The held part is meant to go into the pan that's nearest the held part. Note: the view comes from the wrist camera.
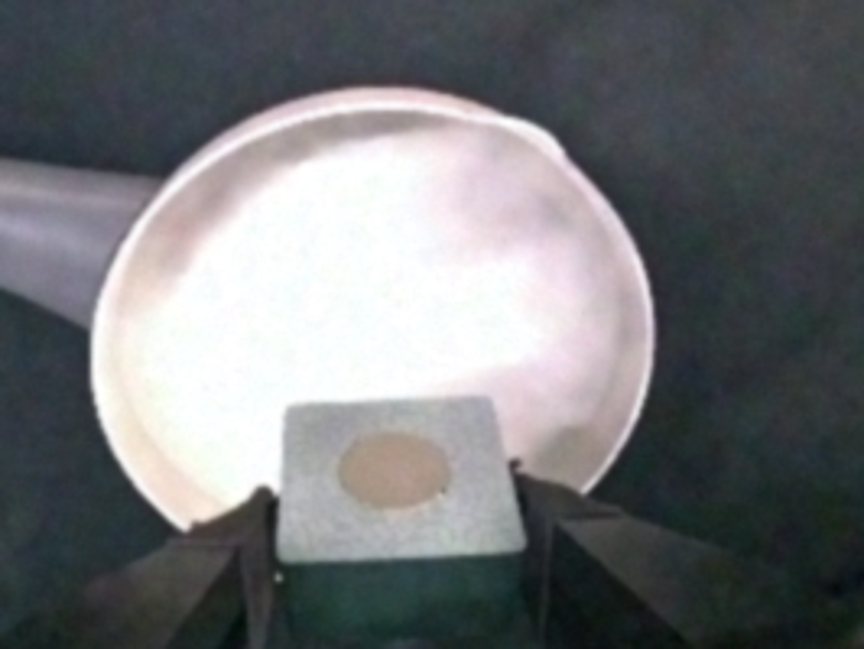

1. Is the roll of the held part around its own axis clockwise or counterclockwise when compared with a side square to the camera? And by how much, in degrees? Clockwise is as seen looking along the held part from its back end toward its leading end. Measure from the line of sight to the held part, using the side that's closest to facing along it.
Clockwise, 3 degrees

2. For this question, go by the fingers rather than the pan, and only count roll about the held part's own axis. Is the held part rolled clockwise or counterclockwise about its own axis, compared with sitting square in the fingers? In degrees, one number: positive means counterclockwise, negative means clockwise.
-1

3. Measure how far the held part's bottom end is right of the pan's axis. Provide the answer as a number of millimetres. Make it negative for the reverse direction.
0

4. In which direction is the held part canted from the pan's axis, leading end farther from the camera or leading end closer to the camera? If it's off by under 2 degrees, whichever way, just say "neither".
Closer

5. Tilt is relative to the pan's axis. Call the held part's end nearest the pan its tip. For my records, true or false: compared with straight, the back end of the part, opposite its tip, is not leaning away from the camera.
False
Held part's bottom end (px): (388, 443)
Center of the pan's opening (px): (382, 388)
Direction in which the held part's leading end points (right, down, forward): [-0.02, -0.64, 0.77]
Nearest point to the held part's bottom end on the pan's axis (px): (389, 444)
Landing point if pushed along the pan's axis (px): (382, 387)
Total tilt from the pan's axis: 4 degrees
